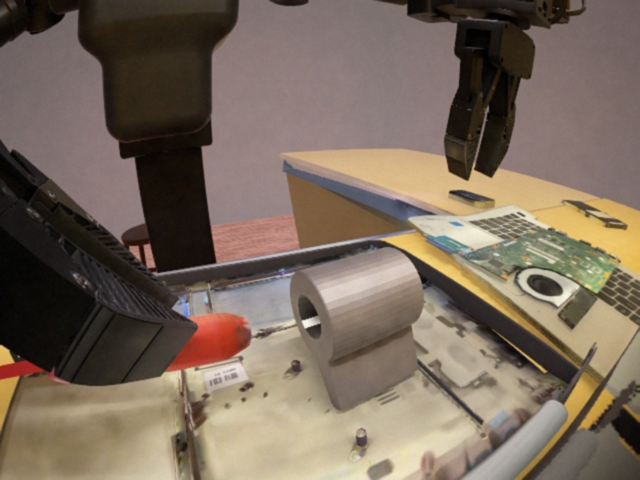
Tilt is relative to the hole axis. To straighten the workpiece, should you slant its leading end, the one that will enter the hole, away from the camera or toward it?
toward

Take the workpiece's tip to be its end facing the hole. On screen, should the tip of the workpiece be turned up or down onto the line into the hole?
up

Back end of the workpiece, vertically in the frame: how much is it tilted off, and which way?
2°, up

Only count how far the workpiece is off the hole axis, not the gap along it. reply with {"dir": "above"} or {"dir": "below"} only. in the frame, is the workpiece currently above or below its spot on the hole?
{"dir": "above"}
